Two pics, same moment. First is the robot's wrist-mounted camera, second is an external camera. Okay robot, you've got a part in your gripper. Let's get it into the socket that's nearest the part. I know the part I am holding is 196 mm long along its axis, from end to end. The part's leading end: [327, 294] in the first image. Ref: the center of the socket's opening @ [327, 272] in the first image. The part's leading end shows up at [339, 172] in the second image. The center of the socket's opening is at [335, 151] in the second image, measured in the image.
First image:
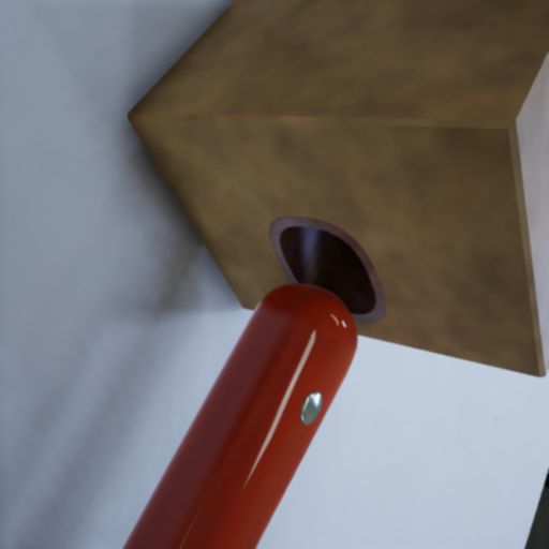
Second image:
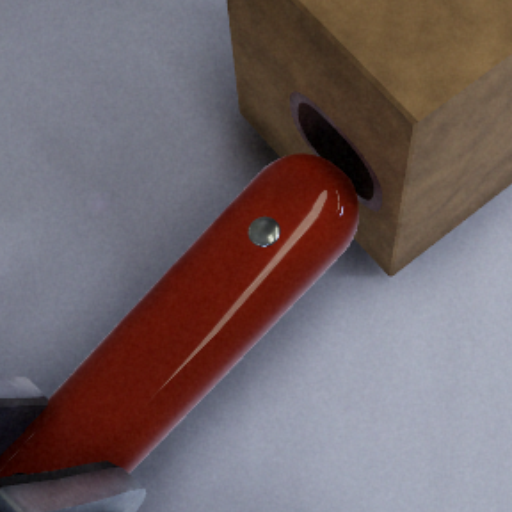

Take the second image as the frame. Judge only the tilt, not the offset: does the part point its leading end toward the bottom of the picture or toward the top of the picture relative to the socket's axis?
Up

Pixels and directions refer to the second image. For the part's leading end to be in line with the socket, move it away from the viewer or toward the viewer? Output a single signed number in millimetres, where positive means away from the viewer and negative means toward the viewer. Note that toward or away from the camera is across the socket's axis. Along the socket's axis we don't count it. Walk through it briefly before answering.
The second image: leading end at [339, 172], socket at [335, 151]
The first image: leading end at [327, 294], socket at [327, 272]
Let g be the gap along the axis, d the offset away from the second image's camera, and s the offset downward in the second image
s ≈ 3.1 mm
In the second image it looks 1.3 mm out along the axis: 0.95 g + 0.32 d = 1.3
In the first image it looks 1.7 mm across the axis (right is positive): -0.97 d + 0.24 s = 1.7
Solving: g = 1.7 mm, d = -1.0 mm
Answer: 1.0
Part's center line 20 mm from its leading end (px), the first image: [263, 412]
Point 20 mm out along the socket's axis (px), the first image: [262, 383]
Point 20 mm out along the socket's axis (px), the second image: [235, 223]
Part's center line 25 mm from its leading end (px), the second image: [231, 286]
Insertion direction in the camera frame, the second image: [0.77, -0.57, 0.29]
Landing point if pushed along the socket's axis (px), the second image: [347, 166]
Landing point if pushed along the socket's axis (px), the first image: [332, 286]
